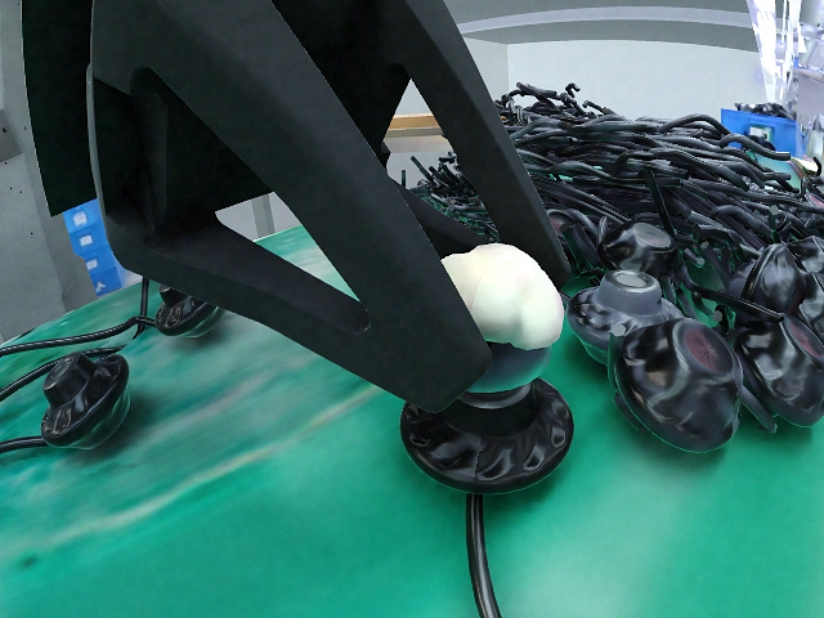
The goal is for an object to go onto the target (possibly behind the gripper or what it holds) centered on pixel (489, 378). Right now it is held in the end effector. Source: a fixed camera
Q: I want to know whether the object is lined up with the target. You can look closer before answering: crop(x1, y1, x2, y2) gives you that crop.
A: crop(320, 200, 620, 500)
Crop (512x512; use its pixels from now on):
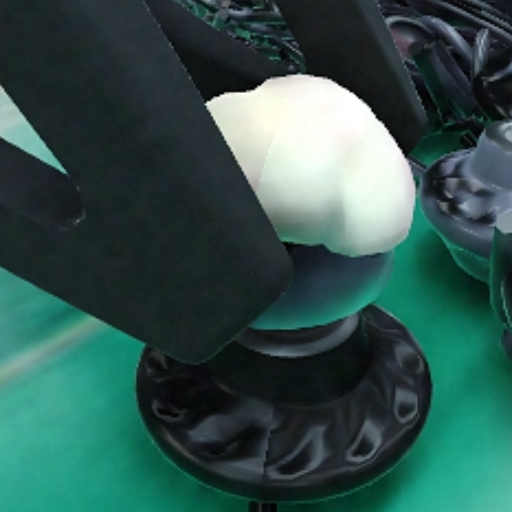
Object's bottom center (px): (275, 253)
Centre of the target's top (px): (288, 305)
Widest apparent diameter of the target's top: 146 px
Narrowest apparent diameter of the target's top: 90 px
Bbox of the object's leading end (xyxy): [157, 196, 394, 329]
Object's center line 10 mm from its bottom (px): (276, 168)
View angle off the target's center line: 52°
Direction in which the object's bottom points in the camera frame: [0.08, 0.88, 0.46]
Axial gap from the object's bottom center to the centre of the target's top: 13.4 mm
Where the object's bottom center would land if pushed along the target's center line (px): (272, 348)

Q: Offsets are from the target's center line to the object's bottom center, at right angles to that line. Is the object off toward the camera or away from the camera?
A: toward the camera

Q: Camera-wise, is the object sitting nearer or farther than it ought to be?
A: nearer

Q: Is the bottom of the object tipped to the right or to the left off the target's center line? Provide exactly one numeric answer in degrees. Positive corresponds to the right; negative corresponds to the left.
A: 1
